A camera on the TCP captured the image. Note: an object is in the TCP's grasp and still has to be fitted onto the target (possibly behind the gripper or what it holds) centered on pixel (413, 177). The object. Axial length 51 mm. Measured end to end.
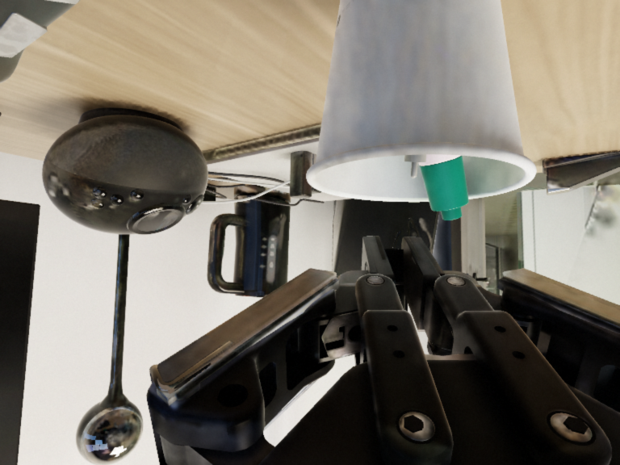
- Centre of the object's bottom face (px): (389, 249)
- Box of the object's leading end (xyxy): [374, 248, 405, 250]
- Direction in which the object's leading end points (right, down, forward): [0.01, -1.00, 0.10]
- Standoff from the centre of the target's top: 30.8 mm
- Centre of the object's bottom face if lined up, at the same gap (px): (413, 250)
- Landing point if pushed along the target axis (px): (390, 176)
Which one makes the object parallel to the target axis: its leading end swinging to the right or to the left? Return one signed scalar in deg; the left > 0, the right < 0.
-1
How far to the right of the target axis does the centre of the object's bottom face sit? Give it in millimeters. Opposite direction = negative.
-9.8
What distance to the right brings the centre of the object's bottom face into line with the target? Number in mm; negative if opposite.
9.8
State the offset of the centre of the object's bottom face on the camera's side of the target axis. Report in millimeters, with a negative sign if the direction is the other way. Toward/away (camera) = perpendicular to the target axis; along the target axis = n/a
3.1
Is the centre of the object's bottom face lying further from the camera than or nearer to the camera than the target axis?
Nearer
